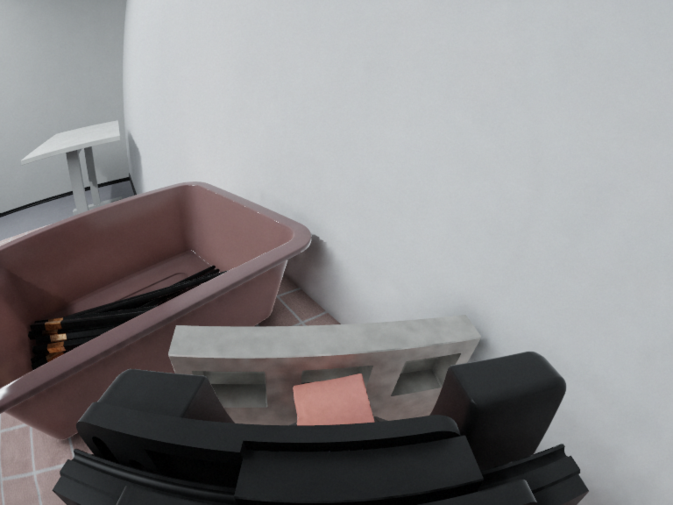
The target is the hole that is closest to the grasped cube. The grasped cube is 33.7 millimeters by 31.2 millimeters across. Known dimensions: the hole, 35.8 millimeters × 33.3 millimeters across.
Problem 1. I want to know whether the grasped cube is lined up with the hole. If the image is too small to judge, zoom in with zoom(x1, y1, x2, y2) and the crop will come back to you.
zoom(250, 345, 410, 505)
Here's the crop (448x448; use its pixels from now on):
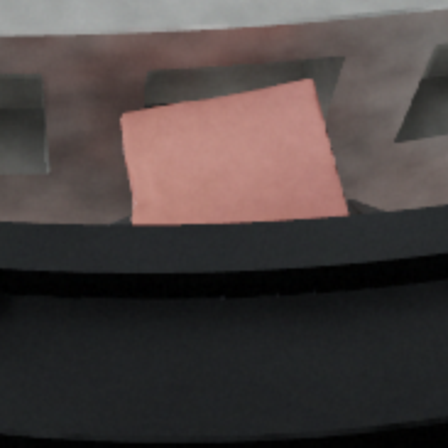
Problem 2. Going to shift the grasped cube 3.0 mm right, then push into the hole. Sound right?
Not yet. Swing the grasped cube's back end 5° to the near side, pivoting on its leading end. Turn it 13° clockwise, as seen from its back end. Then make that move, and slide it straight in.
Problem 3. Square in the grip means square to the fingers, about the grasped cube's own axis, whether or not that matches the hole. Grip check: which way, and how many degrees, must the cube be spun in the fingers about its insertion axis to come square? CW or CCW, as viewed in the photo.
CW 3°
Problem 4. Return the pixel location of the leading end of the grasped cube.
x=224, y=134
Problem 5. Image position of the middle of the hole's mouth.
x=237, y=117
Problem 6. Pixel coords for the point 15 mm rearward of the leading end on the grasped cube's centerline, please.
x=238, y=206
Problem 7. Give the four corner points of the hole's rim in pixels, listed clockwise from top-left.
x=146, y=70, x=346, y=55, x=313, y=154, x=139, y=169
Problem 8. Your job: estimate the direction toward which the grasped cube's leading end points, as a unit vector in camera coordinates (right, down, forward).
[-0.17, -0.58, 0.80]
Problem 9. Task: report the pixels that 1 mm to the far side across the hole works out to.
2.9
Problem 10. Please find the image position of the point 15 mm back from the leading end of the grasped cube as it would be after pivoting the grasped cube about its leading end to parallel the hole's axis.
x=239, y=203
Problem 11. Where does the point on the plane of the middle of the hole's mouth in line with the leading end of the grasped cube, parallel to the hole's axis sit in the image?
x=221, y=120
